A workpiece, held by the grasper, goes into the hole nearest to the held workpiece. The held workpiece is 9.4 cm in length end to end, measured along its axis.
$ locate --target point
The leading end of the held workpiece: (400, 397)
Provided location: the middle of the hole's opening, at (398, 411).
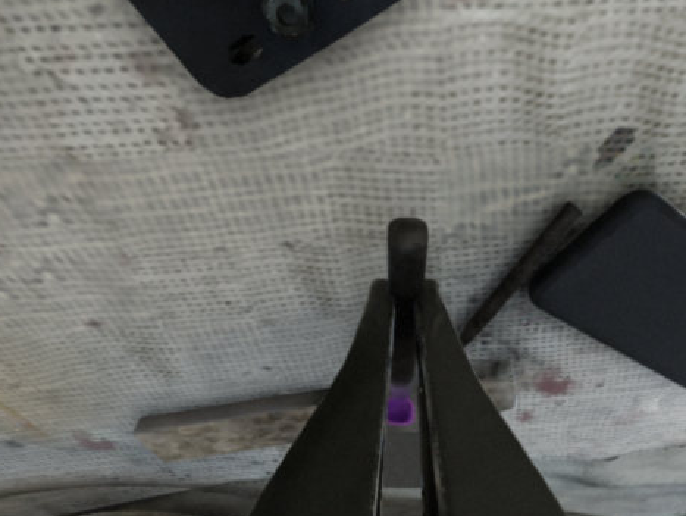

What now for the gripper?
Tilt the workpiece's rear end 4° right and 13° away from the camera, pivoting on its leading end. Move the workpiece 1 mm right and 3 mm towards the camera. Then guide it straight in.
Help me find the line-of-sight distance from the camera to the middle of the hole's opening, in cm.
18.1 cm
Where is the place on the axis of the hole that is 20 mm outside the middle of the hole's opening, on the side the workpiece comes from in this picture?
(406, 379)
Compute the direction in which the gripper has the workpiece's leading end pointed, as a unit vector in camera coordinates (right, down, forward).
[-0.06, 0.63, 0.77]
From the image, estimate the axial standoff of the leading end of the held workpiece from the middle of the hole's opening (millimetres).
5 mm
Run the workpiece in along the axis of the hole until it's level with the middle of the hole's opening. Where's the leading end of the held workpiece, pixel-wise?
(398, 404)
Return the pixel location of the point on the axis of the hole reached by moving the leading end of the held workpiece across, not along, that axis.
(400, 403)
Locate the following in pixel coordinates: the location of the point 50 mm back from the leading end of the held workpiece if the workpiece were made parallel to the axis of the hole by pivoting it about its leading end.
(421, 304)
